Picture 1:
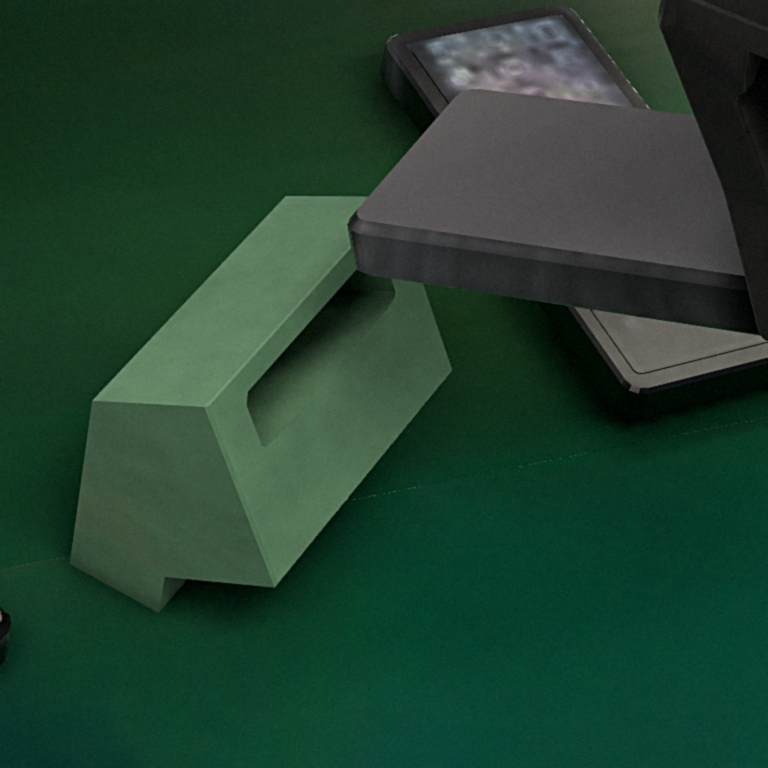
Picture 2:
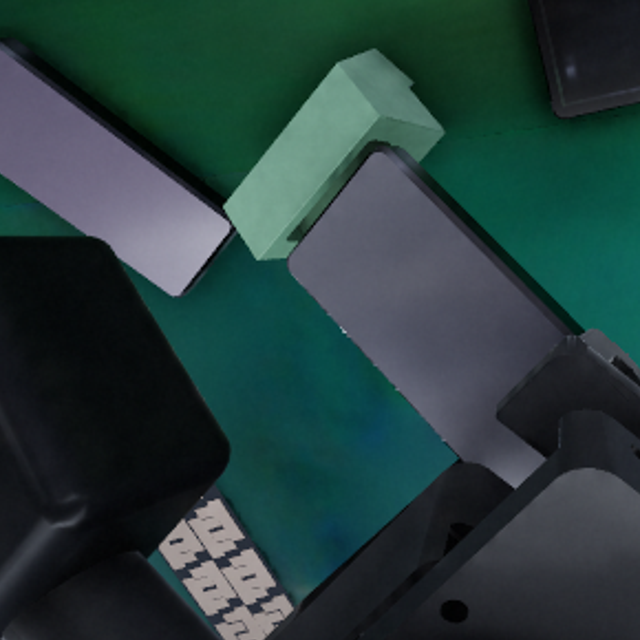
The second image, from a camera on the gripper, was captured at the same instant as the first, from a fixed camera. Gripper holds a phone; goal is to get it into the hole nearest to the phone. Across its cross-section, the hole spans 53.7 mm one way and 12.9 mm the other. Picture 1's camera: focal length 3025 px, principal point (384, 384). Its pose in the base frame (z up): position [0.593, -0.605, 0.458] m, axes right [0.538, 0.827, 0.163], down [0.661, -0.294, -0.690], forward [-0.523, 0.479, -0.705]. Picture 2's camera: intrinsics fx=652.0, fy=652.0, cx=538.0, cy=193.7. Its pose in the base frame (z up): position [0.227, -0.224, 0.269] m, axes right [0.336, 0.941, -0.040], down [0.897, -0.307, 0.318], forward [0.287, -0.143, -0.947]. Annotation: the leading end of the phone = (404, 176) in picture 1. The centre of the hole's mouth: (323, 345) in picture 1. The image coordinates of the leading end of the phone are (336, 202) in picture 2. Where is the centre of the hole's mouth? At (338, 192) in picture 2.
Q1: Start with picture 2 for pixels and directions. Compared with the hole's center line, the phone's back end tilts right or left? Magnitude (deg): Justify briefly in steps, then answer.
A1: Leading end at (336, 202)
50 mm back along its center line: (446, 316)
If it were straight, that would be at (427, 327)
The difference has a component of 21.4 px right
At about 3.49 px/mm, that's 21.4 / 3.49 = 6.1 mm
Its back end leans asin(6.1 / 50) = 7° that way, so its leading end points left
=> 7° right
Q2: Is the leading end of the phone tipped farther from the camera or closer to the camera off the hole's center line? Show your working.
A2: If it were straight, the phone would be seen about 62° from end-on
It's seen about 69° from end-on
Its back end leans 69 - 62 = 7° farther from the camera, so its leading end points closer to the camera
=> Closer
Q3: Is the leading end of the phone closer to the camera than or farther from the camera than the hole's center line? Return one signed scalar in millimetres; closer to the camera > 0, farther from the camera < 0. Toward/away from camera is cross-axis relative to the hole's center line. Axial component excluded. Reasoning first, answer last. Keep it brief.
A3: Picture 2: leading end at (336, 202), hole at (338, 192)
Picture 1: leading end at (404, 176), hole at (323, 345)
Let g be the gap along the axis, d the offset away from picture 2's camera, and s the offset to the right in picture 2
s ≈ -2.1 mm
In picture 2 it looks 2.2 mm out along the axis: 0.88 g + 0.48 d = 2.2
In picture 1 it looks -32.9 mm across the axis (down is positive): 1.0 d - 0.08 s = -32.9
Solving: g = 20.5 mm, d = -33.1 mm
=> 33.1
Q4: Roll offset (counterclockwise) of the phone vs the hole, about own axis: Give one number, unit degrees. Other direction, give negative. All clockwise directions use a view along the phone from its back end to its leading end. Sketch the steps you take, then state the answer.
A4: Across its leading end, its midline runs from (291, 258) to (384, 142)
Matched to the hole, that would run from (292, 258) to (383, 142)
So it's rolled about 1° clockwise
=> -1
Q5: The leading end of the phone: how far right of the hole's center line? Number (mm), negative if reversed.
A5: -2.1
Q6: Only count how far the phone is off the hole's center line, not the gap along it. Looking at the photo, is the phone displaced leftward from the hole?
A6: Yes
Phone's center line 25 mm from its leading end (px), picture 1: (523, 192)
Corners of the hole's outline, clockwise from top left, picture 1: (379, 244), (397, 297), (264, 452), (243, 396)
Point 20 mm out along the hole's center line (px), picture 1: (408, 348)
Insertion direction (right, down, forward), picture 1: [-0.83, -0.04, 0.56]
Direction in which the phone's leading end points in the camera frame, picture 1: [-0.89, -0.15, 0.44]
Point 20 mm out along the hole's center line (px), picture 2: (367, 232)
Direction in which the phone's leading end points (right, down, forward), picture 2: [-0.71, -0.69, 0.17]
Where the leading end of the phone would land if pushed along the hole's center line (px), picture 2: (303, 155)
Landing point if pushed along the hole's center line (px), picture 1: (315, 175)
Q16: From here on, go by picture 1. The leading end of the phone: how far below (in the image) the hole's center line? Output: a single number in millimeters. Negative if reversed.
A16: -33.1
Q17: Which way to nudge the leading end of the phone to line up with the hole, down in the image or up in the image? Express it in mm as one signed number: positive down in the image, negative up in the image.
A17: 33.1
